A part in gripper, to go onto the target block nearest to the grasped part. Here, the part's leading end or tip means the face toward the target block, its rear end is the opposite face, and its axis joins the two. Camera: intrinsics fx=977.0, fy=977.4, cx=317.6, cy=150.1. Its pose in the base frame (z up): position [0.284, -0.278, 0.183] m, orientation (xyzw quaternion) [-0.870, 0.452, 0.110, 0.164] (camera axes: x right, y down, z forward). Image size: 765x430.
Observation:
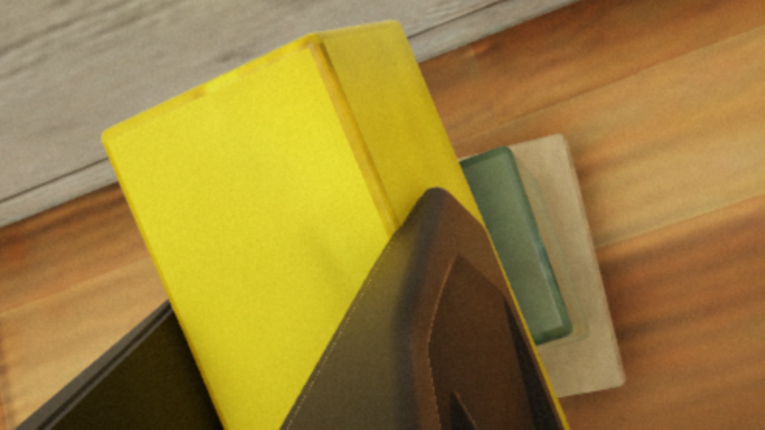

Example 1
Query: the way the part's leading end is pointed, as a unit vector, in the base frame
[0.31, 0.17, -0.94]
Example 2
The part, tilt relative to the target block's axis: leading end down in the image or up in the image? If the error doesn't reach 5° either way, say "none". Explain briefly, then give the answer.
Leading end at (391, 267)
20 mm back along its center line: (338, 316)
If it were straight, that would be at (343, 253)
The difference has a component of 61.3 px down in the image
At about 8.8 px/mm, that's 61.3 / 8.8 = 7.0 mm
Its rear end leans asin(7.0 / 20) = 20° that way, so its leading end points up in the image
Answer: up
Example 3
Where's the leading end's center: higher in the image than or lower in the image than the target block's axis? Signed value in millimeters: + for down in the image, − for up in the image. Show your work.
Leading end at (391, 267), target block at (442, 267)
Gap along the axis ≈ 14.1 mm
Pushed straight on, it lands at (417, 274)
Its miss has a component of 6.6 px down in the image
Scale that way ≈ 6.88 px/mm
Offset = 6.6 / 6.88 = 1.0 mm
Answer: 1.0
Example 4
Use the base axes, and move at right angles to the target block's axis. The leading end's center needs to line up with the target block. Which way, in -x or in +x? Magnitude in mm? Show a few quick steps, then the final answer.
Move right ≈ 3.9 mm, along [0.60, -0.80, 0.00]
Move down in the image ≈ -1.0 mm, along [-0.80, -0.60, 0.00]
x: 3.9 × 0.6 + -1.0 × -0.8 = 3.1 mm
Answer: 3.1 mm +x
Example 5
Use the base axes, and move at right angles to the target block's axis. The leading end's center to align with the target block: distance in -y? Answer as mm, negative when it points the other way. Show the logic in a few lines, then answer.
Move right ≈ 3.9 mm, along [0.60, -0.80, 0.00]
Move down in the image ≈ -1.0 mm, along [-0.80, -0.60, 0.00]
y: 3.9 × -0.8 + -1.0 × -0.6 = -2.5 mm
Answer: 2.5
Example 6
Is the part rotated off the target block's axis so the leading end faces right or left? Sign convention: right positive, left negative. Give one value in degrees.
3
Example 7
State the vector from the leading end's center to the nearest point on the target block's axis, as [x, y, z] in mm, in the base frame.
[3.1, -2.5, 0.0]
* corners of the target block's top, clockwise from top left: (323, 206), (508, 139), (576, 335), (377, 395)
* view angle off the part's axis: 24°
